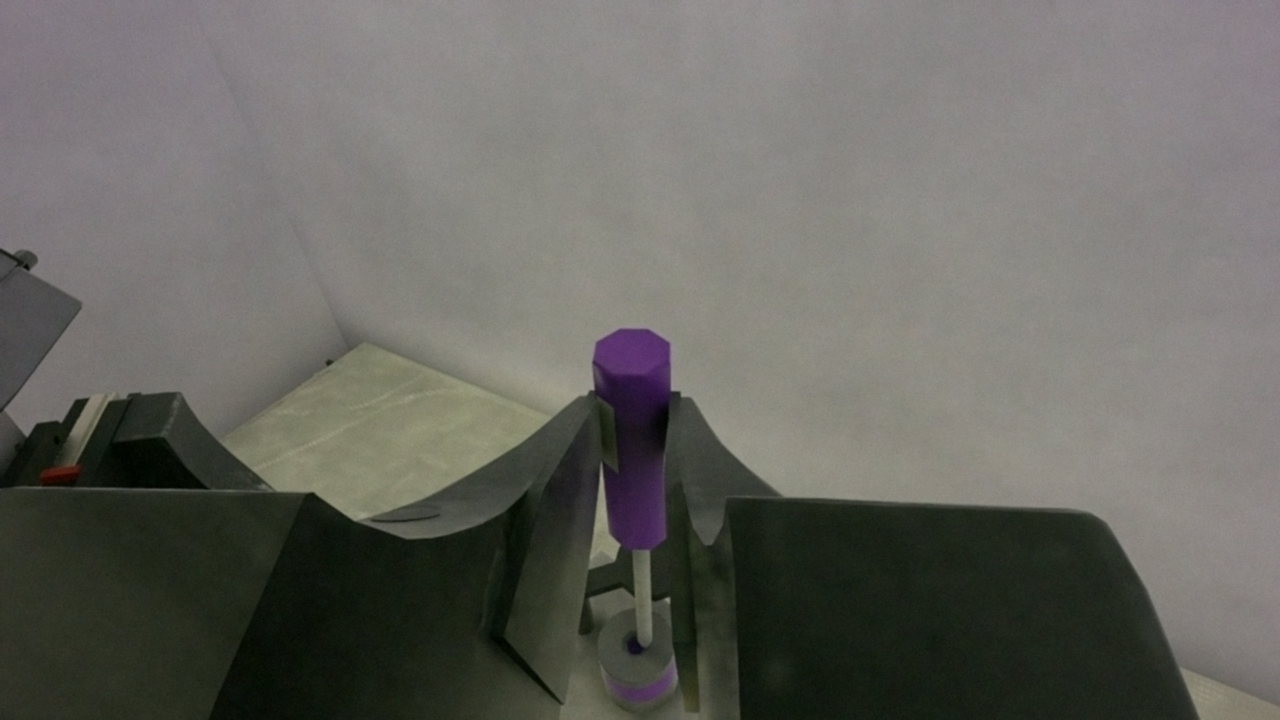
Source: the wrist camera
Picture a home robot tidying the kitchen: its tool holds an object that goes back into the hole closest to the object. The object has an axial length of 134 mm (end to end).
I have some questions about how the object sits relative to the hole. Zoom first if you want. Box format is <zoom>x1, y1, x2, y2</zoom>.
<zoom>590, 590, 690, 690</zoom>
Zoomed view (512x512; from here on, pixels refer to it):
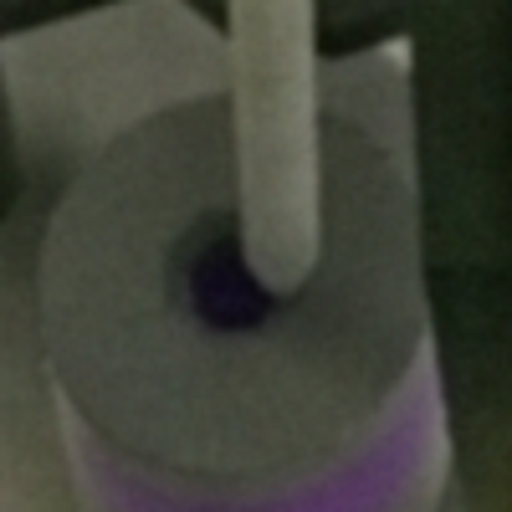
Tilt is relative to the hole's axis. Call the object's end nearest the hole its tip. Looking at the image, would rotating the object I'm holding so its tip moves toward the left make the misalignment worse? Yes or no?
Yes
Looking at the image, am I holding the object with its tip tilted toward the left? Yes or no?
Yes
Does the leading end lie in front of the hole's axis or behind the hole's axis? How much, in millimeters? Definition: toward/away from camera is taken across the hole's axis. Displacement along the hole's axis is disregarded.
In front, 2 mm
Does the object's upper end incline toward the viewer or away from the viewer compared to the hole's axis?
Toward
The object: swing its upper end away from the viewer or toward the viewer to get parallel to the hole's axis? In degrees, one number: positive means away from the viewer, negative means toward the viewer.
3
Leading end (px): (282, 277)
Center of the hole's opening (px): (233, 273)
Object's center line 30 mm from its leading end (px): (272, 50)
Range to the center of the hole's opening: 24.6 cm
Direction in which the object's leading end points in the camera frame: [0.03, 0.77, 0.64]
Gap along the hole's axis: 2 mm
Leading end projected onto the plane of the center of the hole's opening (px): (285, 295)
